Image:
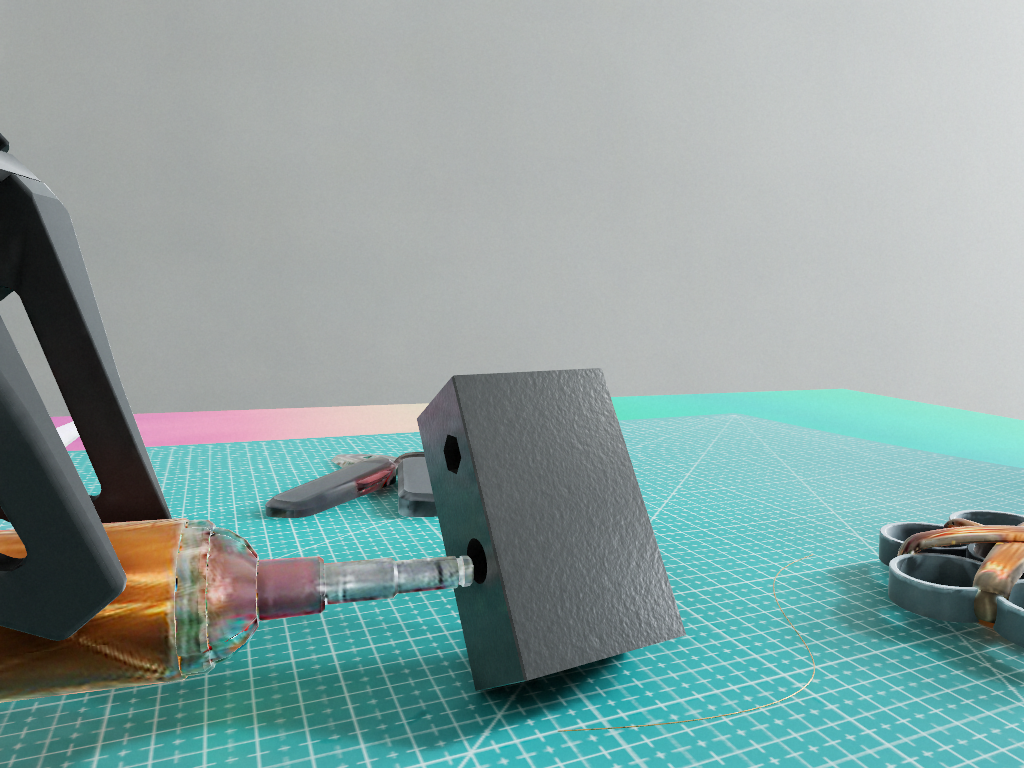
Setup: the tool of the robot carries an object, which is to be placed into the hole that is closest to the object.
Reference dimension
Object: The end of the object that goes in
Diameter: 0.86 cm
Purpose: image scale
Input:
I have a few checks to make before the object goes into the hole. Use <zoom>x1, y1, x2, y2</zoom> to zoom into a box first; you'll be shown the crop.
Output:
<zoom>360, 470, 530, 640</zoom>
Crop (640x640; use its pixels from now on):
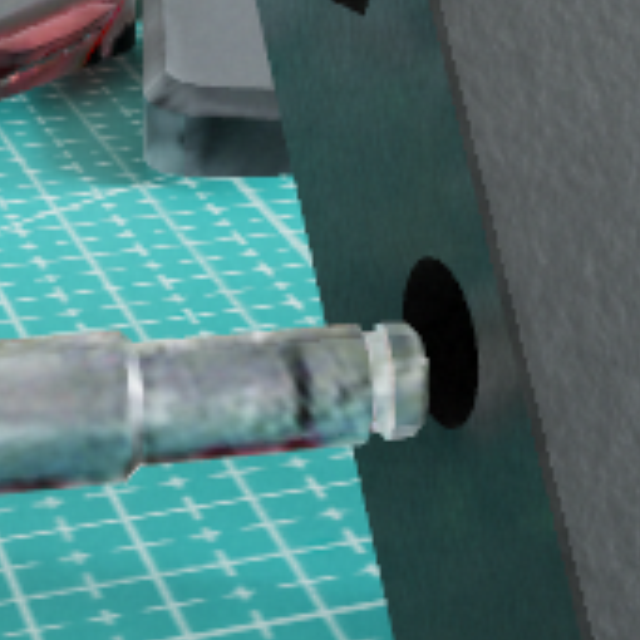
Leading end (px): [419, 378]
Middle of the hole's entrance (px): [439, 342]
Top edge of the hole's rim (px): [425, 257]
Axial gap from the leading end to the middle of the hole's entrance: 1.3 mm
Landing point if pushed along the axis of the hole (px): [439, 374]
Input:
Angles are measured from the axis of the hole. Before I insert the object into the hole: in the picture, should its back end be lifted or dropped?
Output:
Dropped
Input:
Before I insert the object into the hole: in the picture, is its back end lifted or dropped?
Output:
Lifted
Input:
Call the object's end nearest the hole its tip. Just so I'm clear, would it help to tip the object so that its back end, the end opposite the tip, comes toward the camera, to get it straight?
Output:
Yes
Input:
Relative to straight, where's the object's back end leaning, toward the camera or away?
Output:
It's leaning away from the camera.
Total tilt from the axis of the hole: 13.4°
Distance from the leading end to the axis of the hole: 1.9 mm
